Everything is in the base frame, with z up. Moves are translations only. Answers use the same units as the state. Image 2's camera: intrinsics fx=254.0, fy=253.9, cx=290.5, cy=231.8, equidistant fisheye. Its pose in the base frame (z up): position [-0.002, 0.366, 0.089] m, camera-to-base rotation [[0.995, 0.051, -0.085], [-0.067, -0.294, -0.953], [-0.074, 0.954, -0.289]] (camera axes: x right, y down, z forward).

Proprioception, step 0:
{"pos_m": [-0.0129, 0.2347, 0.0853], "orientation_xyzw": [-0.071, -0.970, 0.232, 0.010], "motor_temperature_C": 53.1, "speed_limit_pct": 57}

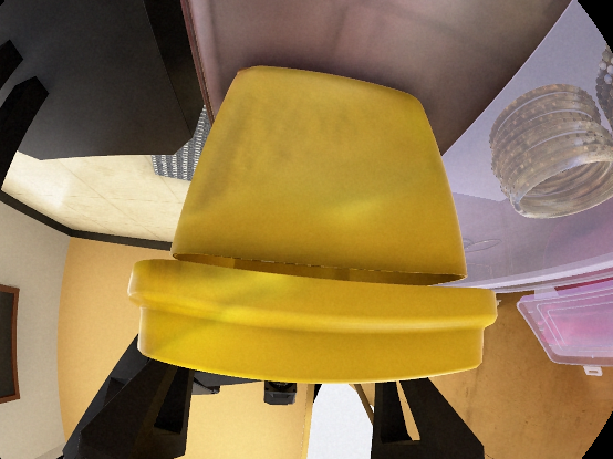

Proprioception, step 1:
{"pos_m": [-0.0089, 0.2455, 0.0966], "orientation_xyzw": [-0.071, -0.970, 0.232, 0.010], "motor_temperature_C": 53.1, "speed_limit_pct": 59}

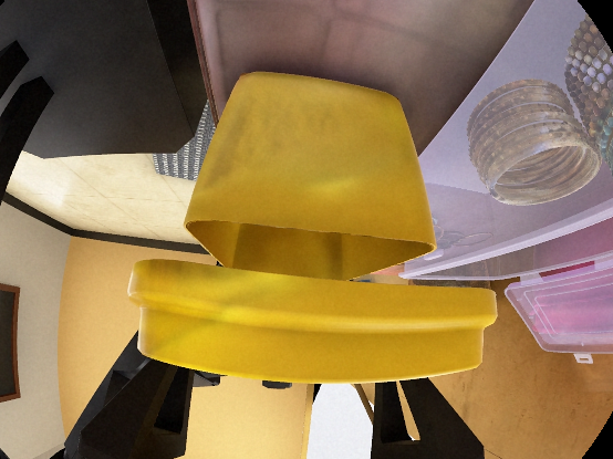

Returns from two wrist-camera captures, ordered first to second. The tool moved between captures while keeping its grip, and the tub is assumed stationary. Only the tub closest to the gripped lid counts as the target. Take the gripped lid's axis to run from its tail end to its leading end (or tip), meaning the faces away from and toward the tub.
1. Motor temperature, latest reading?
53.1 C
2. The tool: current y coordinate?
0.2455 m
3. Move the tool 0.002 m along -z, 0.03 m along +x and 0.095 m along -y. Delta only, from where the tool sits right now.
[0.0300, -0.0950, -0.0020]
